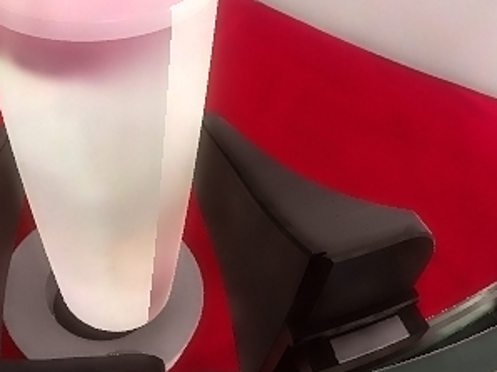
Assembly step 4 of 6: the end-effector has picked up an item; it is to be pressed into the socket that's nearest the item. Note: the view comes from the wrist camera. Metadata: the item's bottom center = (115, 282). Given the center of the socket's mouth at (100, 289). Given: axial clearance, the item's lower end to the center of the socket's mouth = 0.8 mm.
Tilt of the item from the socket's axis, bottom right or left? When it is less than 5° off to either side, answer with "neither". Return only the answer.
neither
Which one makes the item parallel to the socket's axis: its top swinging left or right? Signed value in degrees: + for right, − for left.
0
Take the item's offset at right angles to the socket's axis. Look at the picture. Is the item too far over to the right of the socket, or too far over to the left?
right
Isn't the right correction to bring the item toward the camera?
Yes
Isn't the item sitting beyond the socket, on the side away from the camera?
Yes
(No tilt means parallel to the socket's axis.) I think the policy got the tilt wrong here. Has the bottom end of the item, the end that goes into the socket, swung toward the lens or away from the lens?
toward
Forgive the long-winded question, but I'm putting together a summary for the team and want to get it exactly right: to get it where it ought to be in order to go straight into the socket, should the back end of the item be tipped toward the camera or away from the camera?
Toward
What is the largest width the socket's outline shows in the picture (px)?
112
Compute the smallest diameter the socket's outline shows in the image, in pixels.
98
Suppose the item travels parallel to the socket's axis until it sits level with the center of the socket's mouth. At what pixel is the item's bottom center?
(115, 283)
